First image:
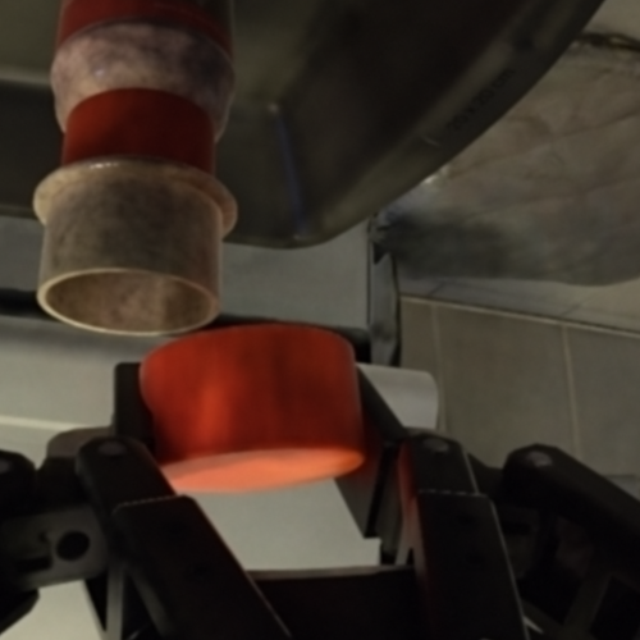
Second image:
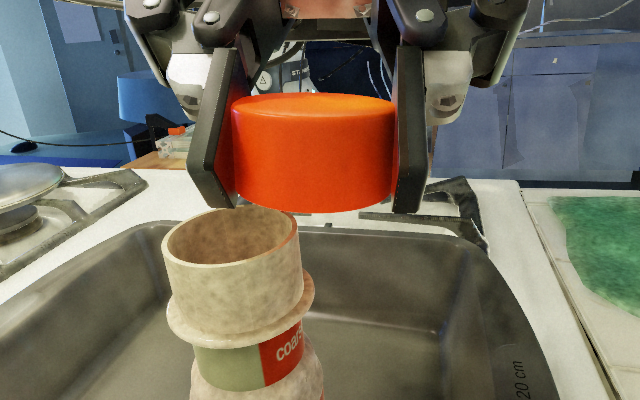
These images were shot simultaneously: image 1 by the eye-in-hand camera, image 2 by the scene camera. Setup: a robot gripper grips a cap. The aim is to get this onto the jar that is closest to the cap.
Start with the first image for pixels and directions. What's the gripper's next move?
Tilt the cap's rear end 5 degrees to the left, pivoting on its leading end. Shift the cap 25 mm to the left and 2 mm further from the camera. Then slide it straight on.
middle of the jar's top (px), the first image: (128, 306)
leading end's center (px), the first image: (247, 363)
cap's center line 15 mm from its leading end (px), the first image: (252, 435)
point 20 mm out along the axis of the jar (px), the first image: (123, 398)
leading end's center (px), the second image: (313, 184)
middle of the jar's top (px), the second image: (230, 230)
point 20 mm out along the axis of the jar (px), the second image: (219, 164)
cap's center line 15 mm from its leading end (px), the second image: (314, 130)
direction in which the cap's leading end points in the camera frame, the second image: [-0.02, 0.93, 0.36]
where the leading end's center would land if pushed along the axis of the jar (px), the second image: (316, 223)
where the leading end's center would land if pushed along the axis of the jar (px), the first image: (247, 307)
